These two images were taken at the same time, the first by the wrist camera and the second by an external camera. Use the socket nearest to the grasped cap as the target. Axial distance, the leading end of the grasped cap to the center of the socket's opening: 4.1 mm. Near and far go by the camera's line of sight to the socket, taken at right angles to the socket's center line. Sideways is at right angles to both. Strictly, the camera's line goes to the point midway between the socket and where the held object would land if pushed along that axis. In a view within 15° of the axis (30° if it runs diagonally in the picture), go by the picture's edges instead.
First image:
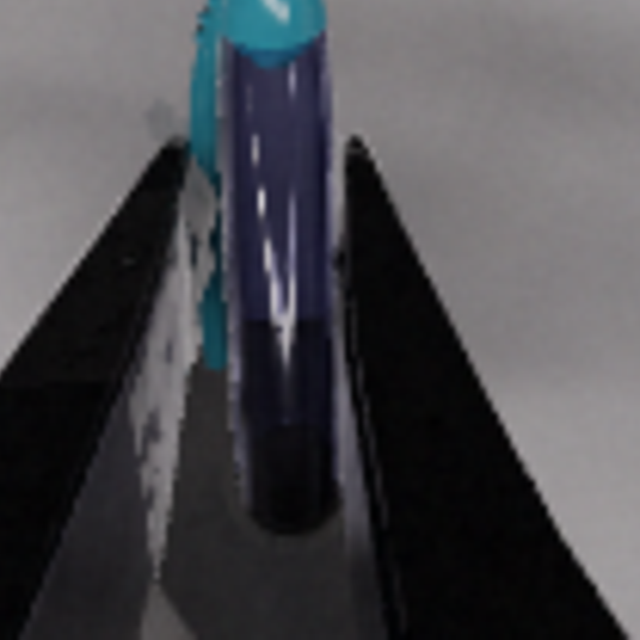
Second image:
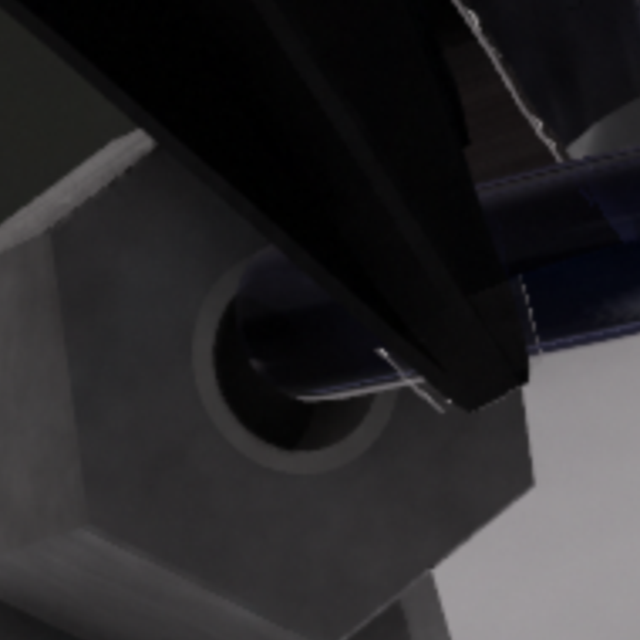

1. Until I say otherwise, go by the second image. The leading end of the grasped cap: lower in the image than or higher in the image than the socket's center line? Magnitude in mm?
higher, 3 mm
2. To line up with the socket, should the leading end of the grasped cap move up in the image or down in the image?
down
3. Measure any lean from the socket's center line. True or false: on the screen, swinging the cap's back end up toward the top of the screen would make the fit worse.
False
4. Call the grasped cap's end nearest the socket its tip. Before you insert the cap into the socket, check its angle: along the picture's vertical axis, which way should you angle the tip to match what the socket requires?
Down
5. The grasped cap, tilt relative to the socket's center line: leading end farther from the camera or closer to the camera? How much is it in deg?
closer, 1°
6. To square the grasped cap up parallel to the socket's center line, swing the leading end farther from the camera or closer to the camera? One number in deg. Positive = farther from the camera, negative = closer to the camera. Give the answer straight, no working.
1
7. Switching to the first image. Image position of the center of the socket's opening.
[293, 476]
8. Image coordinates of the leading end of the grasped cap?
[289, 473]
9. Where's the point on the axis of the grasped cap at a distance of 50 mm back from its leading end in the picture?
[276, 78]
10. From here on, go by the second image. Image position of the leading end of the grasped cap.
[311, 315]
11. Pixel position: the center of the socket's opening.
[297, 360]
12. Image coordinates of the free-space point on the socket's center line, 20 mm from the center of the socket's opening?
[420, 315]
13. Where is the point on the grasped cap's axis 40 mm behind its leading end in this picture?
[598, 249]
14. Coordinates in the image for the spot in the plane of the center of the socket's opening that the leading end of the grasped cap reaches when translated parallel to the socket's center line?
[286, 324]
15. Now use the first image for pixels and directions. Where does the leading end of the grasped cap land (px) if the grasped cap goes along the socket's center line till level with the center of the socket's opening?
[289, 499]
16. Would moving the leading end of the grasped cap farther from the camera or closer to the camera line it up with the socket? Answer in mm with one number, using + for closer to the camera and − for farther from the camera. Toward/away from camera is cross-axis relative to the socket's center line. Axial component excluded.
-3
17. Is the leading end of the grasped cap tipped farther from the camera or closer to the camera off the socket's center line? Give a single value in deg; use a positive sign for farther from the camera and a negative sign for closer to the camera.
-4
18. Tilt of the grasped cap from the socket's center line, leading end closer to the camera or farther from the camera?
closer
